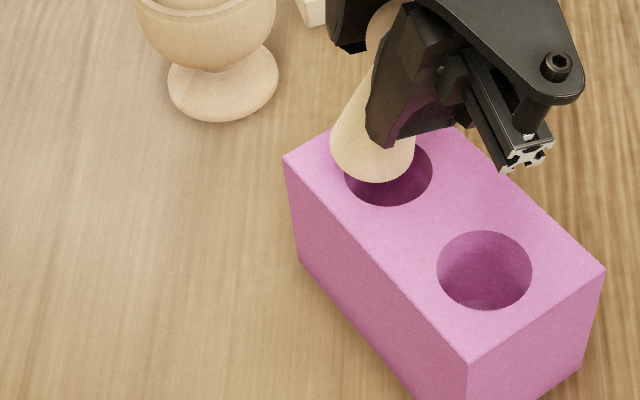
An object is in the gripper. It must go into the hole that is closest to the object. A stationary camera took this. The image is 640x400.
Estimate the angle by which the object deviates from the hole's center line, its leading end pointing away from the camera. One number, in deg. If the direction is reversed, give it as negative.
8

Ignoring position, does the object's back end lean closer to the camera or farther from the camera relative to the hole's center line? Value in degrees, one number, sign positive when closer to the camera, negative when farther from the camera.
8

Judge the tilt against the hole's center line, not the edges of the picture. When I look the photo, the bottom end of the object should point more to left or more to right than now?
right

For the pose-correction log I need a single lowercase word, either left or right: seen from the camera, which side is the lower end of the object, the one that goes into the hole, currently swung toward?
left

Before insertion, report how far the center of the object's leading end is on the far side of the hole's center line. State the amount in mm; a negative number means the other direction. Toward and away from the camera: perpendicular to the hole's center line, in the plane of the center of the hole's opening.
5.9

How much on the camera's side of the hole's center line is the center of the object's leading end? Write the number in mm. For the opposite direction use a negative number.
-5.9

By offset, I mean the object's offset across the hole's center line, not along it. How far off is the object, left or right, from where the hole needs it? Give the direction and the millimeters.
4.3 mm left

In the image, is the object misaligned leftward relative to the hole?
Yes

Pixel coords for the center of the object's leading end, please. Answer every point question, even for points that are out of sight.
[371, 145]

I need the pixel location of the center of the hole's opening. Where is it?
[388, 170]

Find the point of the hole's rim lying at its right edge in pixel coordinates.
[432, 168]

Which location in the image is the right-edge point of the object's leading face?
[413, 148]

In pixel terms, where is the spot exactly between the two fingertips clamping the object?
[394, 76]

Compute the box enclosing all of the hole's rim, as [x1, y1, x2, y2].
[344, 137, 432, 206]

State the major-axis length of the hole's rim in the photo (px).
89 px

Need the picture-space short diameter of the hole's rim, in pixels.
69 px

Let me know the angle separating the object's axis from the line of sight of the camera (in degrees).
33 degrees

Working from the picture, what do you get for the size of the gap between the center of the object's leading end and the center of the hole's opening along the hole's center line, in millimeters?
4.4 mm

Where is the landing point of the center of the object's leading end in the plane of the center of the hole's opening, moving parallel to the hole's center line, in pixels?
[372, 155]
